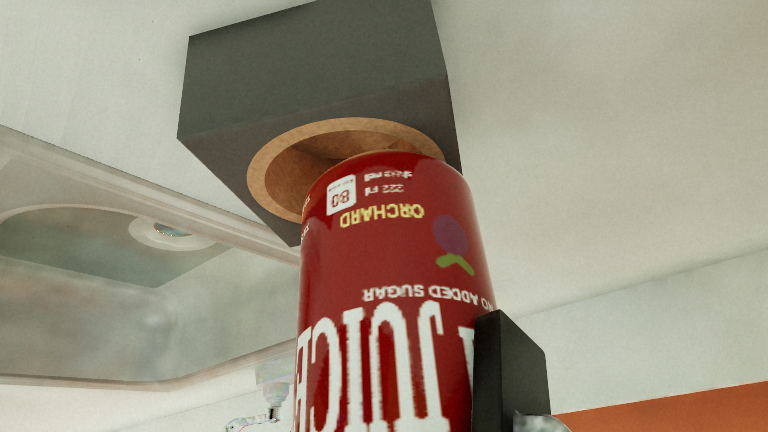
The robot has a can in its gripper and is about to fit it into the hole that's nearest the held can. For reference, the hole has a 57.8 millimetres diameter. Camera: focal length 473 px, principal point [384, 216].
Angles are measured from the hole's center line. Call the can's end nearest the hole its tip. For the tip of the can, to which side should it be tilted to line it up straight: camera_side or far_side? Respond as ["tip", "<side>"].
["tip", "camera_side"]

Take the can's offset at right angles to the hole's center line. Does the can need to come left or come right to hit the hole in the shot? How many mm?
Left, 12.8 mm

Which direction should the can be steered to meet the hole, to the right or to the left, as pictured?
It should be steered to the left.

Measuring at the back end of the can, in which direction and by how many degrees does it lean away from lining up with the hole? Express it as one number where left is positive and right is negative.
+2°
